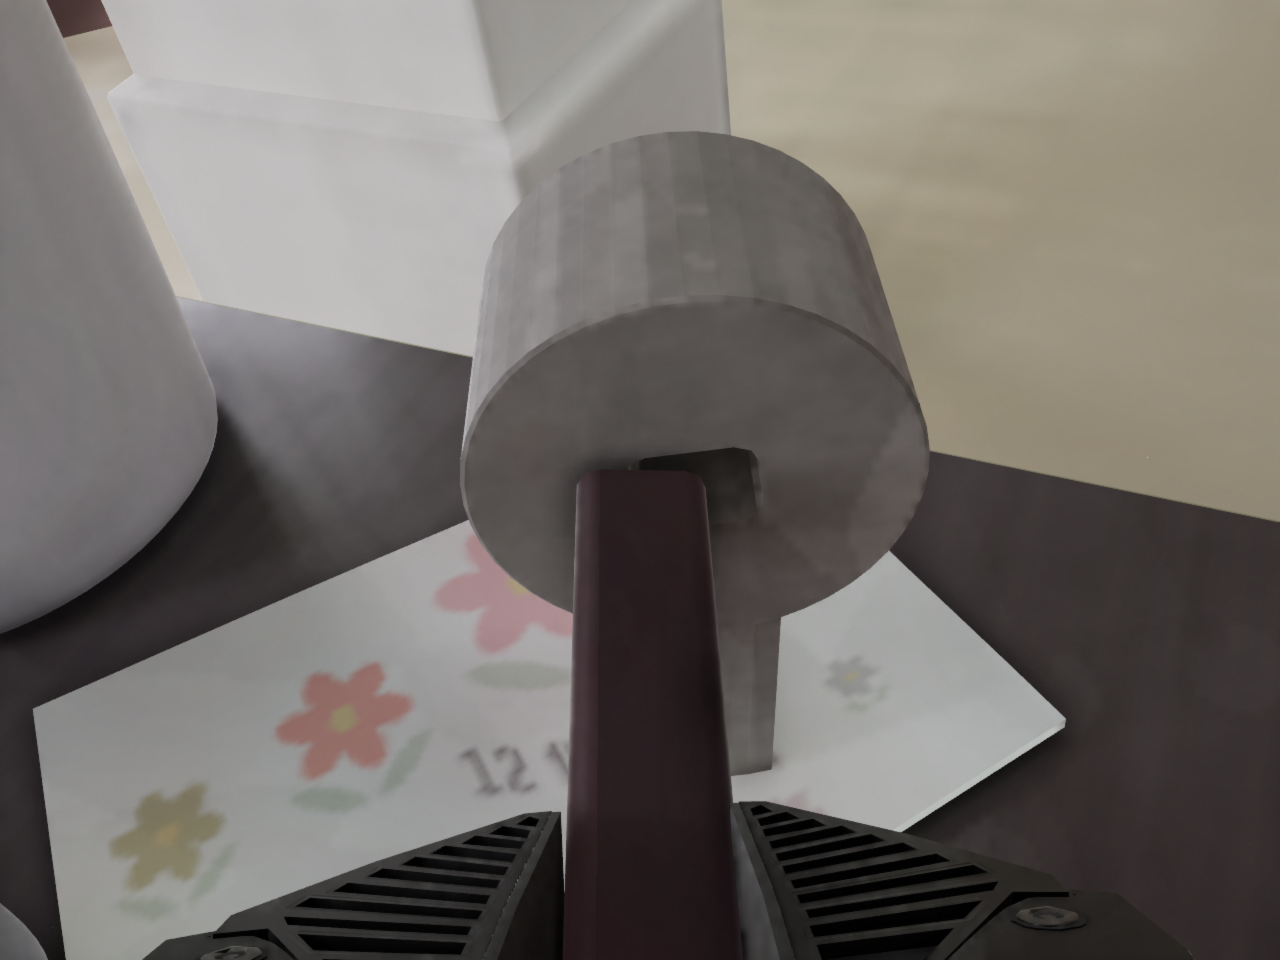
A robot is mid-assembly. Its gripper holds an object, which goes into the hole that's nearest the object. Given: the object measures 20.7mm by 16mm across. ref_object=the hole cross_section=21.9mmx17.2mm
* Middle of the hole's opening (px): (694, 490)
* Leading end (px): (639, 505)
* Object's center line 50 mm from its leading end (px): (647, 774)
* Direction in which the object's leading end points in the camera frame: [-0.02, -0.69, 0.72]
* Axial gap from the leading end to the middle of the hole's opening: 2.5 mm
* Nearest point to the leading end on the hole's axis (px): (695, 501)
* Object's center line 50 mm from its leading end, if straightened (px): (651, 776)
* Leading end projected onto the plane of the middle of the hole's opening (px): (639, 494)
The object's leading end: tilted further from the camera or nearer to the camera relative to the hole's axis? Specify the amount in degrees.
Further, 1°
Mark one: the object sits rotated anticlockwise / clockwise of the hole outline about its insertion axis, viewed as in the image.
clockwise
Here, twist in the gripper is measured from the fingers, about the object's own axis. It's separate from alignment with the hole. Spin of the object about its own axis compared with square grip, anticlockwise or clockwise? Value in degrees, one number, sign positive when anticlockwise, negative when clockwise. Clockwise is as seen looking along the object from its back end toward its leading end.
-5
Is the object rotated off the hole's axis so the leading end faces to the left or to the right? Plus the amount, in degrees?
Right, 1°
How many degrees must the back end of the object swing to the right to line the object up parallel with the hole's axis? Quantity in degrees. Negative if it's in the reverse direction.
1
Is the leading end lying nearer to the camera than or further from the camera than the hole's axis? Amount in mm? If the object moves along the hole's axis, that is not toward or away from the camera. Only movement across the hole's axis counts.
Further, 0.1 mm
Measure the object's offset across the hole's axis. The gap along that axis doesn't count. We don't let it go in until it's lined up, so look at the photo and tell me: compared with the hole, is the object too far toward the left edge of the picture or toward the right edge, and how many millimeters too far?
Toward the left edge, 9.1 mm
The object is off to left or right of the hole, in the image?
Left
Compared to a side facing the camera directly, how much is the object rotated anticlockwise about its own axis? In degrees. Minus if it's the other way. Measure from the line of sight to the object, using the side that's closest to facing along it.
-4
